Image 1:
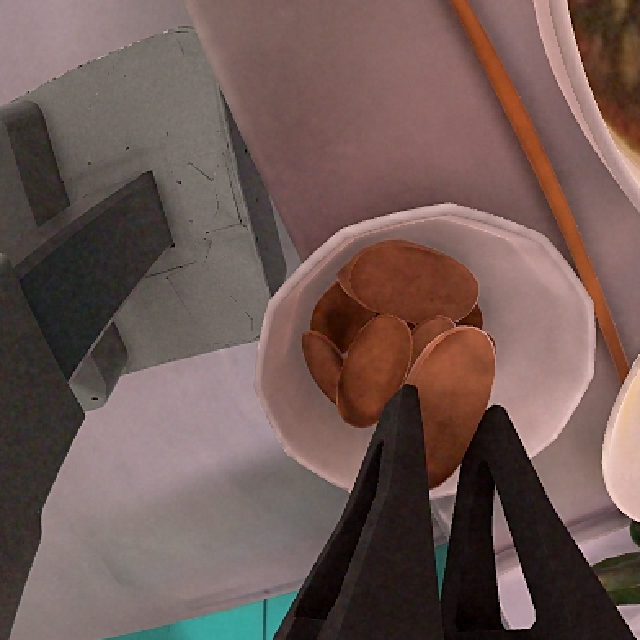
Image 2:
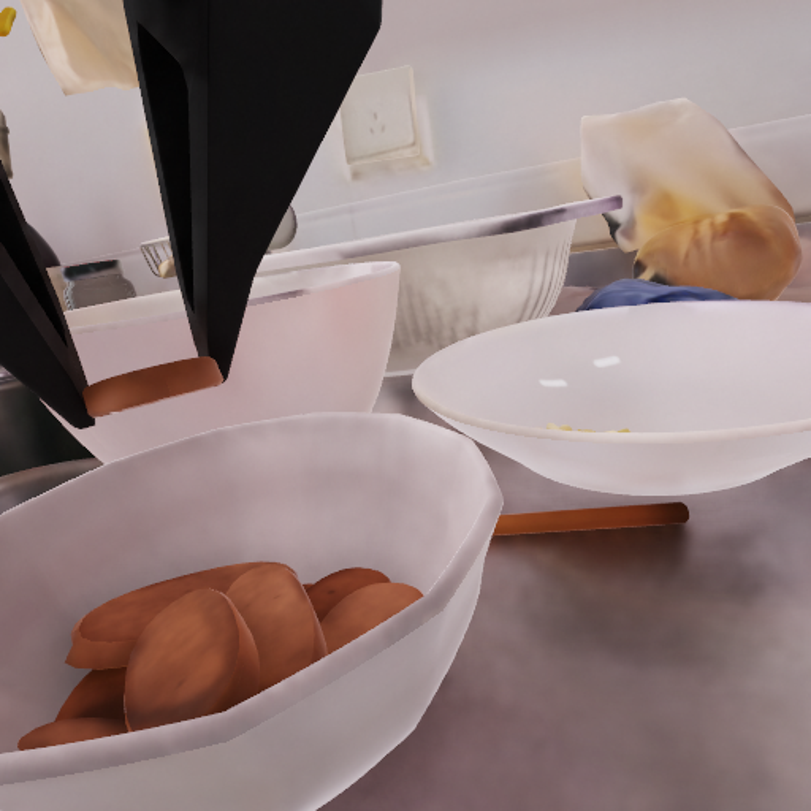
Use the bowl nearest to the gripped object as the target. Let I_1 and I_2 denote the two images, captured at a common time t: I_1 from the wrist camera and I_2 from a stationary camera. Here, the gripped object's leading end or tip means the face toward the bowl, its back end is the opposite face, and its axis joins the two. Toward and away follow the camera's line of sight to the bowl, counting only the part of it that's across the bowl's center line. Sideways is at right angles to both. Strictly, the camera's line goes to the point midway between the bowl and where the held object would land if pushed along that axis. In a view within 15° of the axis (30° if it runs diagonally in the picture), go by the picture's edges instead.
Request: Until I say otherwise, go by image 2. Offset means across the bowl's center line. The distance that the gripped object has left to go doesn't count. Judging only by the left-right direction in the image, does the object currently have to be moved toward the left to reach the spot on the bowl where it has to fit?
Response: No
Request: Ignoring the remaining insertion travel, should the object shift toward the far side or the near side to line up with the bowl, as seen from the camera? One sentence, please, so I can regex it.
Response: It should shift toward the near side.
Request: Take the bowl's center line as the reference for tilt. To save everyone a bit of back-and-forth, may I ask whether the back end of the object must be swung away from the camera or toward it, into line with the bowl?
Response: Toward
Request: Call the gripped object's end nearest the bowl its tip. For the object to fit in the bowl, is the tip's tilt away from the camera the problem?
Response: No
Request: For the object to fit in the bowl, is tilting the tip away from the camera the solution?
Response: Yes
